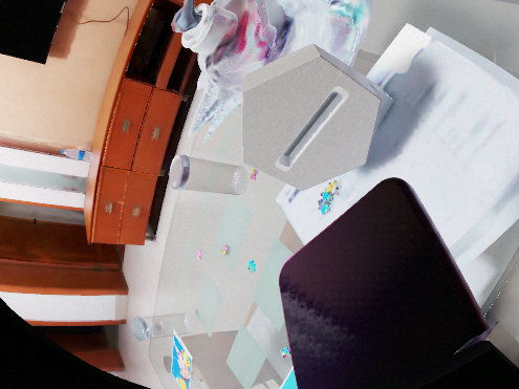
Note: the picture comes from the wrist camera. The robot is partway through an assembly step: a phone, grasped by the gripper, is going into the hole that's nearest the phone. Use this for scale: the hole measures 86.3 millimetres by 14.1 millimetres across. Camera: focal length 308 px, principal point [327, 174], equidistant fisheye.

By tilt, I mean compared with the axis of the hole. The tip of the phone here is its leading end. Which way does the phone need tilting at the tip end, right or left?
Right
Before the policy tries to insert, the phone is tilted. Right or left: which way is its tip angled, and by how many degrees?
Left, 2 degrees
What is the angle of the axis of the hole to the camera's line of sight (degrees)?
30°
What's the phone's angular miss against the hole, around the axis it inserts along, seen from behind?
5 degrees clockwise
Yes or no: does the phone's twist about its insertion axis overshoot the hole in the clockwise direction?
Yes
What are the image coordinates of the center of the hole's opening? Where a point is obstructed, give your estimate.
[309, 131]
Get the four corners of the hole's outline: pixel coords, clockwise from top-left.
[333, 89], [346, 98], [289, 168], [276, 162]
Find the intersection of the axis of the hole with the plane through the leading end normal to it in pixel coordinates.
[344, 261]
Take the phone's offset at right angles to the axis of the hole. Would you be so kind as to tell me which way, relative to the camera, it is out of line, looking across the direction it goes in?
Toward the camera
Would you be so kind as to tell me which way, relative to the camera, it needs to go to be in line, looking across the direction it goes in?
Away from the camera
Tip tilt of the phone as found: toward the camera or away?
As found, the tip is tilted 4° toward the camera.
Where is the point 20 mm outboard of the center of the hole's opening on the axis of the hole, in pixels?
[313, 142]
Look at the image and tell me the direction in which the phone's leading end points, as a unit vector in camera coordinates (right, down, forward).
[-0.22, -0.64, 0.73]
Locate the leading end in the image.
[334, 225]
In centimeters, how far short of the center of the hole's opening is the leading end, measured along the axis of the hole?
14.11 cm
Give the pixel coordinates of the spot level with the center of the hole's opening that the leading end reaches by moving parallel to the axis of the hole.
[301, 101]
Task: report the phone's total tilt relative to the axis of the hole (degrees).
4°
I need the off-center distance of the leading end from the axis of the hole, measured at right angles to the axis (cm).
3.01 cm
